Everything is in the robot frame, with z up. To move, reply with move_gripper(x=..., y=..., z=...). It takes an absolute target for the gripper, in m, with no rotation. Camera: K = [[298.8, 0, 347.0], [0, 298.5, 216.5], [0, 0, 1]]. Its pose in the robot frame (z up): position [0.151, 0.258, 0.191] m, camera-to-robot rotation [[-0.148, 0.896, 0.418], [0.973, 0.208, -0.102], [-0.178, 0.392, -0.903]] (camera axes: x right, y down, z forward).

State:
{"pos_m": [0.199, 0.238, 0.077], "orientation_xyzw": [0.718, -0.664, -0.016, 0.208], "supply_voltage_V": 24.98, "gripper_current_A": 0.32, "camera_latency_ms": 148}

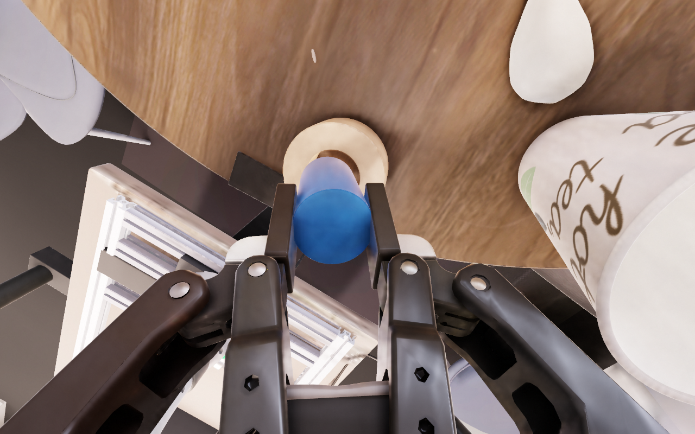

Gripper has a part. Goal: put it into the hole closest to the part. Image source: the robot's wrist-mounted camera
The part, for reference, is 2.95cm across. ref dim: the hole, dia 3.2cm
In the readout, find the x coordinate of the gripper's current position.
0.199 m

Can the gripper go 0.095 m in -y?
move_gripper(x=0.199, y=0.143, z=0.077)

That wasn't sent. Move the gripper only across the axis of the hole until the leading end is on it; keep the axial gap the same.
move_gripper(x=0.199, y=0.238, z=0.077)

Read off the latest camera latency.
148 ms
